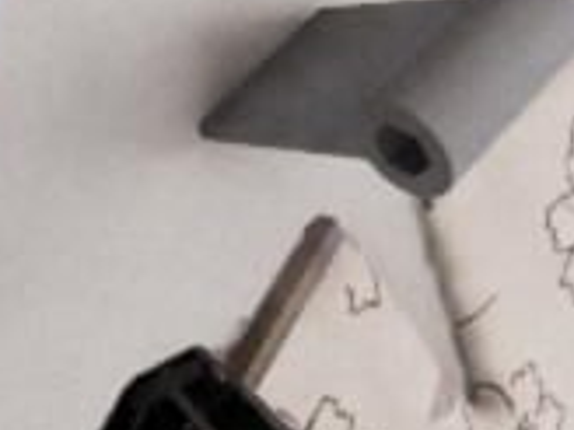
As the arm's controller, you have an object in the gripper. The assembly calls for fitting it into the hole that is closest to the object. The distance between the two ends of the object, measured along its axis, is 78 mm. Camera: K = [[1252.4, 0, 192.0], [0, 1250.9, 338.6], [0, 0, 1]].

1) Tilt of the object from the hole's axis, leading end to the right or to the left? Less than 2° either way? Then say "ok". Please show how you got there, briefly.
Leading end at (328, 225)
30 mm back along its center line: (249, 361)
If it were straight, that would be at (207, 351)
The difference has a component of 35.9 px to the right
At about 6.55 px/mm, that's 35.9 / 6.55 = 5.5 mm
Its back end leans asin(5.5 / 30) = 11° that way, so its leading end points to the left
=> left
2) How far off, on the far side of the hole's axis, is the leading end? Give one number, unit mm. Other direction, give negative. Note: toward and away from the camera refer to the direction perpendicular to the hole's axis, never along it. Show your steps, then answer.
Leading end at (328, 225), hole at (401, 150)
Gap along the axis ≈ 20.5 mm
Pushed straight in, it lands at (404, 146)
Its miss has a component of 5.3 px nearer to the camera
Scale that way ≈ 3.19 px/mm
Offset = 5.3 / 3.19 = 1.7 mm
=> -1.7
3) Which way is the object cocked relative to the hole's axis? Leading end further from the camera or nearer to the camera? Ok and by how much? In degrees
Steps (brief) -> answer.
If it were straight, the object would be seen about 63° from end-on
It's seen about 51° from end-on
Its back end leans 63 - 51 = 12° nearer to the camera, so its leading end points further from the camera
=> 12° further
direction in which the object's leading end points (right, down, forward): [0.45, -0.73, 0.52]
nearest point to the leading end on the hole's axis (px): (325, 229)
